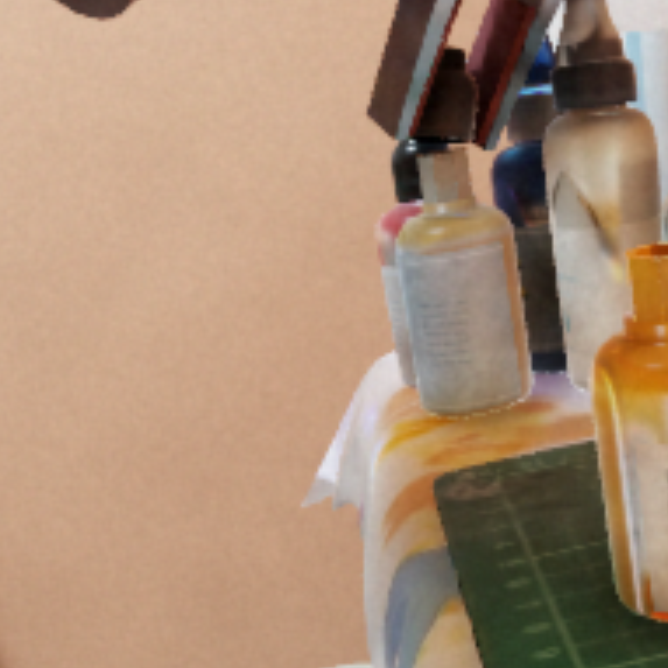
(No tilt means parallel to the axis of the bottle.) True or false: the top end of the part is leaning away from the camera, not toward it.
True
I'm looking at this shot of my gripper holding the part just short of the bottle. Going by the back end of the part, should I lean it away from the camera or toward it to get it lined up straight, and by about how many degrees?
Toward the camera, 11°
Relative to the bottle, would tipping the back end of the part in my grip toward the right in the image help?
No
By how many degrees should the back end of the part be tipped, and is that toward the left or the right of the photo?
14°, toward the left.
